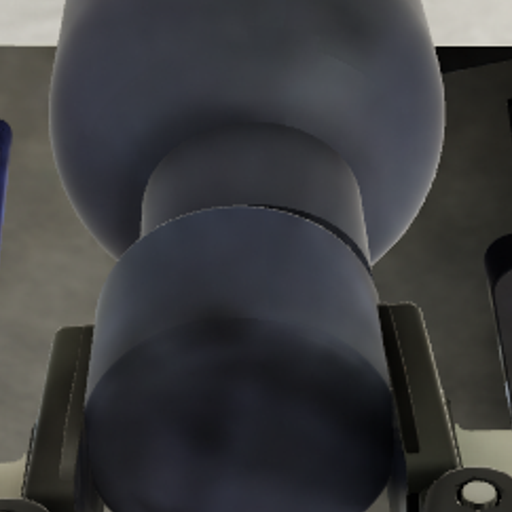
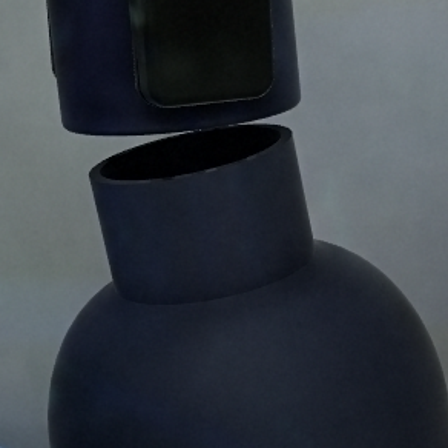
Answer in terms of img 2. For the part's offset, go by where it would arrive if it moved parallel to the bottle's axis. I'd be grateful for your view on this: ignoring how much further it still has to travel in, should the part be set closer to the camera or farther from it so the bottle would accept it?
closer
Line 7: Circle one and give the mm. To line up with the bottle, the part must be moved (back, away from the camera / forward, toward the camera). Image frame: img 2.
Forward, toward the camera, 3 mm
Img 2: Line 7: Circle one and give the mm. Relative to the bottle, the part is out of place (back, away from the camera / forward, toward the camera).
Back, away from the camera, 3 mm
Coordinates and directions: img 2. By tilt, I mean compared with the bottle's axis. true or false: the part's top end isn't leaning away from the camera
false
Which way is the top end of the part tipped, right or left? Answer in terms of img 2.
It's tipped right.
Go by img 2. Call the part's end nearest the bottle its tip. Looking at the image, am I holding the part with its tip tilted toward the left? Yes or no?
Yes
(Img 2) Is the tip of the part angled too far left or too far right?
Too far left
